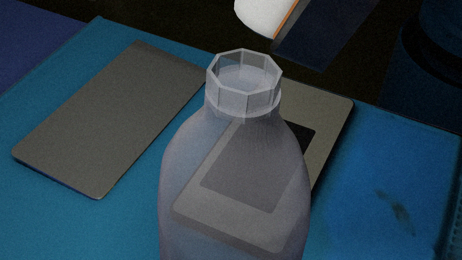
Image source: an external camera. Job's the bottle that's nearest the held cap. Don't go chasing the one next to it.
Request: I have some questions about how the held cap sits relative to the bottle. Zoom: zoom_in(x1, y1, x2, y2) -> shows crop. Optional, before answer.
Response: zoom_in(140, 0, 380, 240)
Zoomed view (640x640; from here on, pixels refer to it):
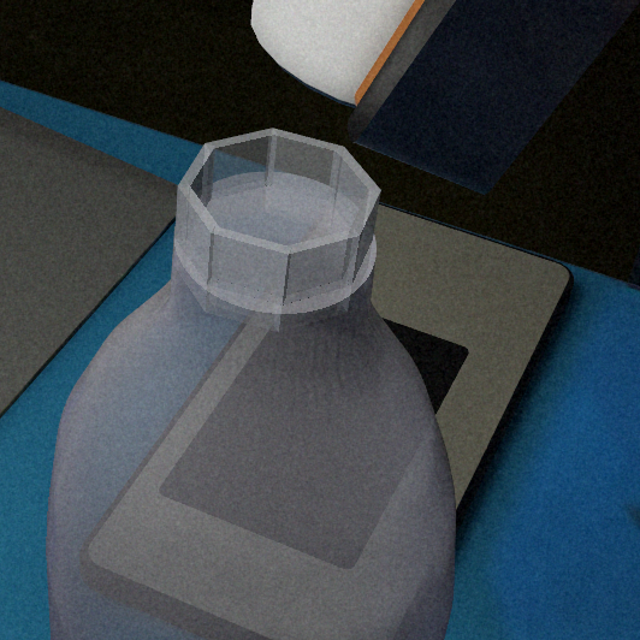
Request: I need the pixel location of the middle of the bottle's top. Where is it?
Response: (280, 187)
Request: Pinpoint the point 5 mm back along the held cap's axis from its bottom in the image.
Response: (399, 10)
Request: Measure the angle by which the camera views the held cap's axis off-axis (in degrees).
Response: 64
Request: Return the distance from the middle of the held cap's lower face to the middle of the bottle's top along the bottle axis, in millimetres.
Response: 24.8
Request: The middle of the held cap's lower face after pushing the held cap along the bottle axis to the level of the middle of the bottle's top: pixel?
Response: (360, 233)
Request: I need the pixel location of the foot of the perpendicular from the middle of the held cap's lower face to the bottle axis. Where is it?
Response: (297, 7)
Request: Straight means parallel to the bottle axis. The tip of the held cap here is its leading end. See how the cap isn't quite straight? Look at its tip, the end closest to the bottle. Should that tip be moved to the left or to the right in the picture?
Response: Right
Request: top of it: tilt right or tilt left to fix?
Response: left
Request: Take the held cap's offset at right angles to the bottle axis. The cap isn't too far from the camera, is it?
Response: No, it isn't.
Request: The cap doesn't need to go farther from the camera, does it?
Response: Yes, it does.
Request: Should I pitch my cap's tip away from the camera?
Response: Yes.
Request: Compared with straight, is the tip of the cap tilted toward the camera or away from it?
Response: The tip is tilted 5° toward the camera.
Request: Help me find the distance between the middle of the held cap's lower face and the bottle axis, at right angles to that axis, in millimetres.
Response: 12.4
